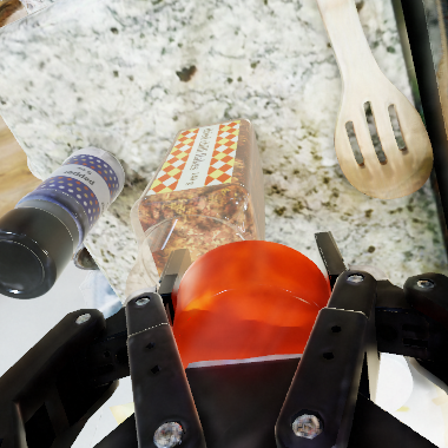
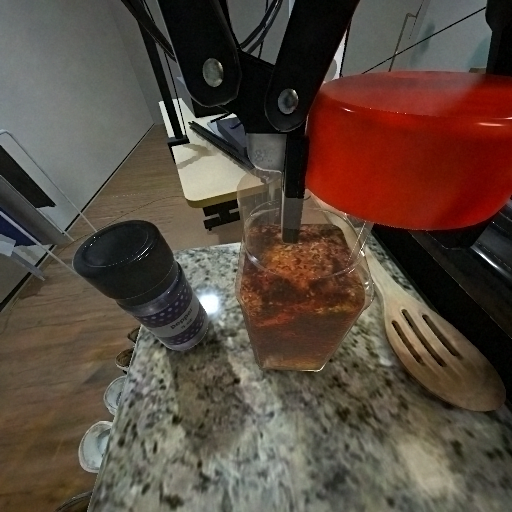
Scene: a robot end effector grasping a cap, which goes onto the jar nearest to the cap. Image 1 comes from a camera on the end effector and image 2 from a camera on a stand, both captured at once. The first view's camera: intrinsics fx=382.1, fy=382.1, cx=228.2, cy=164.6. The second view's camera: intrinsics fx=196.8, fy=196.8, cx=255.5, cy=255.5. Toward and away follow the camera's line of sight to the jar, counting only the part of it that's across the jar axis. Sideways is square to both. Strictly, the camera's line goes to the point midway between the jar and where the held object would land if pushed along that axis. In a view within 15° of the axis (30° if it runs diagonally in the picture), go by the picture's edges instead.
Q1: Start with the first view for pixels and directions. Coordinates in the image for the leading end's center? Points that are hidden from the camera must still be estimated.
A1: [253, 301]
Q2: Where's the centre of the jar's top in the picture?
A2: [188, 300]
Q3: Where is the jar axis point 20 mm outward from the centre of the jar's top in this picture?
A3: [179, 342]
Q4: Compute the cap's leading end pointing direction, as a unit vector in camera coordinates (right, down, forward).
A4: [0.04, -0.42, 0.91]
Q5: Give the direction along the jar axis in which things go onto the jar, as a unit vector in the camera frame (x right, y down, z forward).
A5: [0.06, -0.41, 0.91]
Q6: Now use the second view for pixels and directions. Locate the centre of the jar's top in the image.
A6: [306, 183]
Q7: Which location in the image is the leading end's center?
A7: [386, 173]
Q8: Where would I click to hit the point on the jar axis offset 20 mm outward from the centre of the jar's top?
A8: [314, 117]
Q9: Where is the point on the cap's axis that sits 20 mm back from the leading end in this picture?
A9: [422, 97]
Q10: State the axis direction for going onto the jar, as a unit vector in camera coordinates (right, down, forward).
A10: [0.07, 0.67, 0.74]
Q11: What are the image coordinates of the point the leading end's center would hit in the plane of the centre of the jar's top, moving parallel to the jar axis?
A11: [382, 183]
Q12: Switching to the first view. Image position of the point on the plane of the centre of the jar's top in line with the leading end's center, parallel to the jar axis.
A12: [253, 295]
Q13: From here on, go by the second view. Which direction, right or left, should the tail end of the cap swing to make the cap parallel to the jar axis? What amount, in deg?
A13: left, 1.4 degrees
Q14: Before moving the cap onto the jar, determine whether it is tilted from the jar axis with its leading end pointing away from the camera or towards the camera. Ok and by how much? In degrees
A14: away, 0.3 degrees
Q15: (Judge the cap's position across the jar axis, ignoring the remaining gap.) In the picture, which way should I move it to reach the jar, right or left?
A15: left
